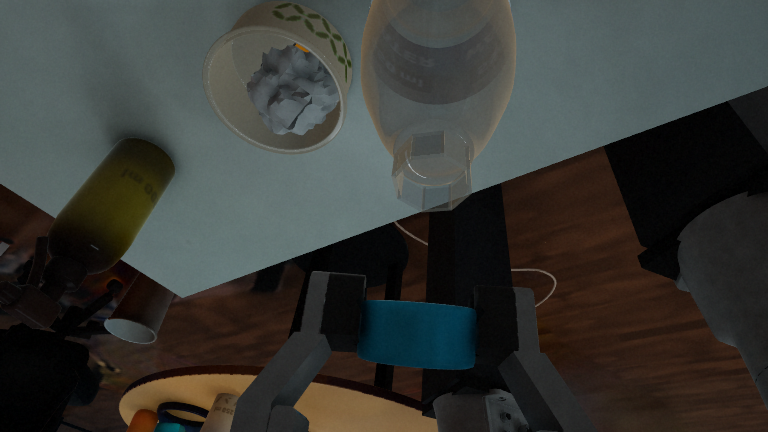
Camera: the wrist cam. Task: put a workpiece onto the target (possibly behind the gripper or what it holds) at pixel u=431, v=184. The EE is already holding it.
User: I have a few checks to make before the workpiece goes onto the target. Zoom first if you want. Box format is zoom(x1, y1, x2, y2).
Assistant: zoom(250, 72, 610, 432)
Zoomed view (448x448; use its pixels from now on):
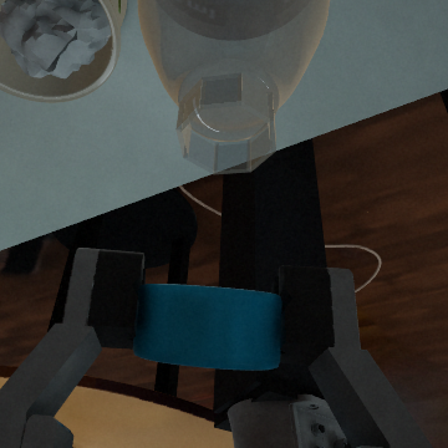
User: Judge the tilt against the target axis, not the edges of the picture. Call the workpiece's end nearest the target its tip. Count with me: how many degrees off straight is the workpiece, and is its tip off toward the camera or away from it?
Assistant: 29 degrees, toward the camera.
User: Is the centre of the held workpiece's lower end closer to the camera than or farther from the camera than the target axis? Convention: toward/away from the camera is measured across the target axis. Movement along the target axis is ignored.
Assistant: farther
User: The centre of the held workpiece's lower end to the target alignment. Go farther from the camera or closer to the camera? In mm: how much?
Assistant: closer, 10.1 mm
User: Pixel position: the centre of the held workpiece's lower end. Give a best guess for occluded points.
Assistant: (209, 289)
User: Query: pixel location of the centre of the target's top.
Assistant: (226, 140)
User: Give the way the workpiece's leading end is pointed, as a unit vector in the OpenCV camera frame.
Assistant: [0.08, -0.97, 0.23]
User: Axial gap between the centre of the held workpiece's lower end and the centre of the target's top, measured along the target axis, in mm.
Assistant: 37.0 mm
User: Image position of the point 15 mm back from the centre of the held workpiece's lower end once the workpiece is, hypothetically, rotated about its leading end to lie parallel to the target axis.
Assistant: (206, 354)
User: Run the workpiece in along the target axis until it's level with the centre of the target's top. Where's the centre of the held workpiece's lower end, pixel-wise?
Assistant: (216, 168)
